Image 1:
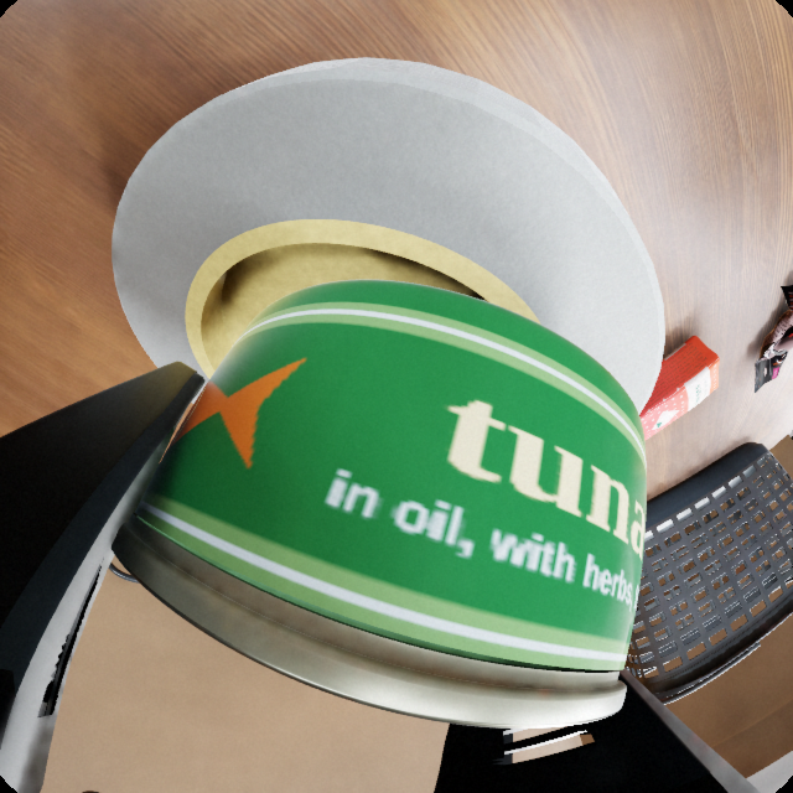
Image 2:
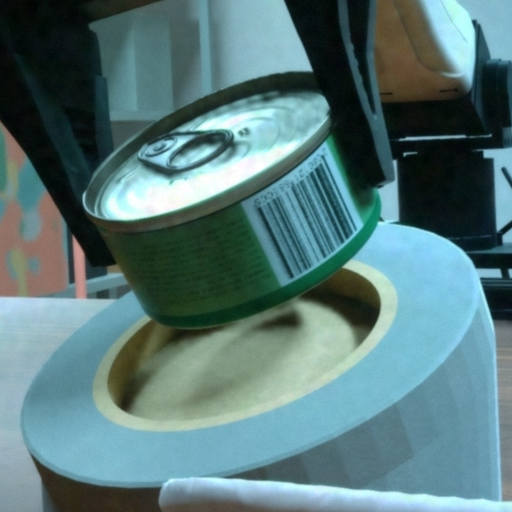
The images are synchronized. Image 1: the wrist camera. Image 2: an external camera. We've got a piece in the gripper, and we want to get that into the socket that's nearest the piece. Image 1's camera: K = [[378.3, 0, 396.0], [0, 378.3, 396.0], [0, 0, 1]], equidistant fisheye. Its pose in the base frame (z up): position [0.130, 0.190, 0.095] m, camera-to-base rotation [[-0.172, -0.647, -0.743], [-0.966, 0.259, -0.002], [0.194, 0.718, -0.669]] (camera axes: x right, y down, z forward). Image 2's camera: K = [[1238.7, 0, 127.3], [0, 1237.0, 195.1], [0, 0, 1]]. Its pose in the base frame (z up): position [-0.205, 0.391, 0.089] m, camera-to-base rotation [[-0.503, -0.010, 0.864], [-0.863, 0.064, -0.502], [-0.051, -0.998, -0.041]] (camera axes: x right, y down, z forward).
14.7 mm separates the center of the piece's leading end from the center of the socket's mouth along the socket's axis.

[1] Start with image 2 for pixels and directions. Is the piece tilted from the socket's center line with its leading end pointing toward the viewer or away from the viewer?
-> Away
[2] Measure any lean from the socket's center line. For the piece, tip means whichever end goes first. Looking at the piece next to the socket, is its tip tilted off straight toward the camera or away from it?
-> Its tip is tilted off away from the camera.
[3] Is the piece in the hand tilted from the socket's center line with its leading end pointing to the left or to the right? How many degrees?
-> Right, 6°
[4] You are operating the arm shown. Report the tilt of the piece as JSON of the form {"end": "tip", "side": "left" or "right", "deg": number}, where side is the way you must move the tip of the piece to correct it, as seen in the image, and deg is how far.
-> {"end": "tip", "side": "left", "deg": 6}
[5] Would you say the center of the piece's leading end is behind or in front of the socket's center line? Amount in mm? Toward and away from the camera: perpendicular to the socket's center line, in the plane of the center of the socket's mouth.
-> Behind, 15 mm
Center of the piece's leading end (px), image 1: [425, 440]
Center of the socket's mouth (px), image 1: [355, 389]
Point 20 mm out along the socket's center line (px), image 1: [330, 470]
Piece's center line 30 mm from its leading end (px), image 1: [370, 606]
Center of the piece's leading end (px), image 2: [259, 251]
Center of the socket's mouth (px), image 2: [240, 335]
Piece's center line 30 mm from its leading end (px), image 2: [214, 161]
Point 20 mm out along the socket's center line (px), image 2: [215, 272]
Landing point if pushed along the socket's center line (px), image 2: [276, 296]
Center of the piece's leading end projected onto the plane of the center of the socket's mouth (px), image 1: [437, 375]
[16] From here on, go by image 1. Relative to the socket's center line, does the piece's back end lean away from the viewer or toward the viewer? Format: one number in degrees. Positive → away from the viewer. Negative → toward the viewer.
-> +1
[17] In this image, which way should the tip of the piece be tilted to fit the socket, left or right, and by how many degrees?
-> Left, 6 degrees
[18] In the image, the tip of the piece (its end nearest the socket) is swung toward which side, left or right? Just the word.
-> right
